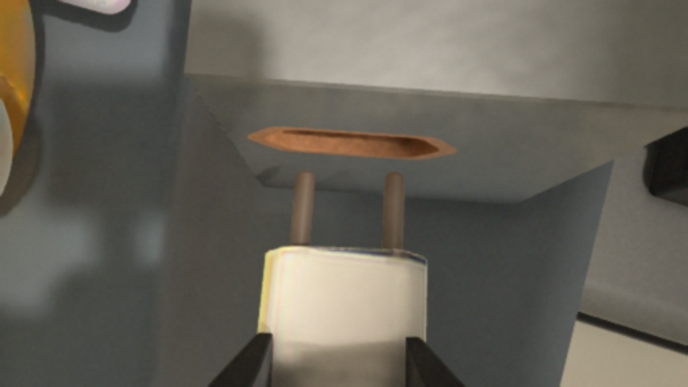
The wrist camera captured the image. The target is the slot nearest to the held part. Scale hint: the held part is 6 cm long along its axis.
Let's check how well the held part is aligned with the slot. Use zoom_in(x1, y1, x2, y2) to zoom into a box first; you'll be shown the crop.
zoom_in(140, 27, 500, 387)
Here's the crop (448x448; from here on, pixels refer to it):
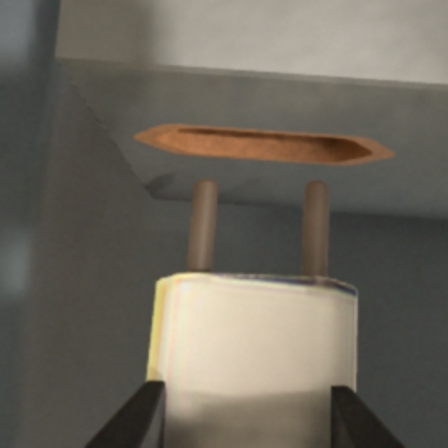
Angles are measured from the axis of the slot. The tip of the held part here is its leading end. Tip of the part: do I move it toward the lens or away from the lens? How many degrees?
Toward the lens, 10°
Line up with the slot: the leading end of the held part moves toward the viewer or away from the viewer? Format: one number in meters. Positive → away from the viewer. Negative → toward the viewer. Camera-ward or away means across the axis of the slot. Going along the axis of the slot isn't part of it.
-0.0015
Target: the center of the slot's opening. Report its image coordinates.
(264, 146)
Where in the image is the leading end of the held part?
(261, 180)
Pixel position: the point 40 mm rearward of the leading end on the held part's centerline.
(248, 412)
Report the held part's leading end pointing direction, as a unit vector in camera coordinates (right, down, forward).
[0.06, -0.94, 0.33]
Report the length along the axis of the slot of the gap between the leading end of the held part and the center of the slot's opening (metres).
0.0060 m
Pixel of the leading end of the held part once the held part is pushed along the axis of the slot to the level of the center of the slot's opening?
(263, 148)
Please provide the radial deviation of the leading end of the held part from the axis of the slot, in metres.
0.0015 m
